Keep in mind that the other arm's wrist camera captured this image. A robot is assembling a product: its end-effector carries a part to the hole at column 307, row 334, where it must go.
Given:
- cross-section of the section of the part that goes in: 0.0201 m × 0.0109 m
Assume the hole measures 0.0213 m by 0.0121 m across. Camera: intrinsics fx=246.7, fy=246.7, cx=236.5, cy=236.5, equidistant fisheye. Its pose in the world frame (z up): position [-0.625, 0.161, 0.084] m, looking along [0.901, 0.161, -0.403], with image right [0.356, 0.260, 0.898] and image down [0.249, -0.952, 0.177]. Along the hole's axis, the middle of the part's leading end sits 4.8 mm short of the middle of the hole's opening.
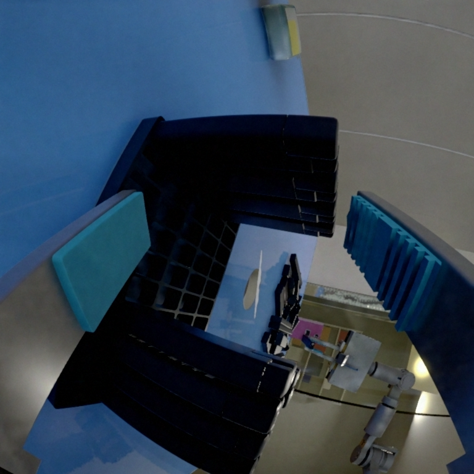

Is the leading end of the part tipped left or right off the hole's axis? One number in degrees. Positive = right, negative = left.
-22
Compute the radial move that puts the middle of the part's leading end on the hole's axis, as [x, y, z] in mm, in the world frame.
[-0.9, 11.9, 6.1]
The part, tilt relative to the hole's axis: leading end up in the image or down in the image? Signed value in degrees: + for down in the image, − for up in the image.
-3
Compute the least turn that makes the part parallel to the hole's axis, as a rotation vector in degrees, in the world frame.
[2, -23, 2]
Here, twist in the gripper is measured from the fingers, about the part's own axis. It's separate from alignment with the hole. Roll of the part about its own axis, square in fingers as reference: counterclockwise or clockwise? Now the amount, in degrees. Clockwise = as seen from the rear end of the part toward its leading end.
Hard to tell from this view: probably between 1° clockwise and 32° counterclockwise. I'd look again from closer, or from another side.
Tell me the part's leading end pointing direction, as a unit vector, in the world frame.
[0.92, 0.03, -0.38]
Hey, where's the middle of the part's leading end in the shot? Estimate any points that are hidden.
[303, 337]
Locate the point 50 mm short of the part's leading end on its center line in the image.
[309, 342]
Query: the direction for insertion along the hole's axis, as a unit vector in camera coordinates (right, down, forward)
[0.37, 0.18, 0.91]
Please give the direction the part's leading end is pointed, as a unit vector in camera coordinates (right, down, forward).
[-0.01, 0.14, 0.99]
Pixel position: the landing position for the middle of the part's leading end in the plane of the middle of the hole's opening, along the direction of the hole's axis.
[303, 337]
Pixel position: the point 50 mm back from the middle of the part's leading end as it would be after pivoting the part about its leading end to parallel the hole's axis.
[301, 342]
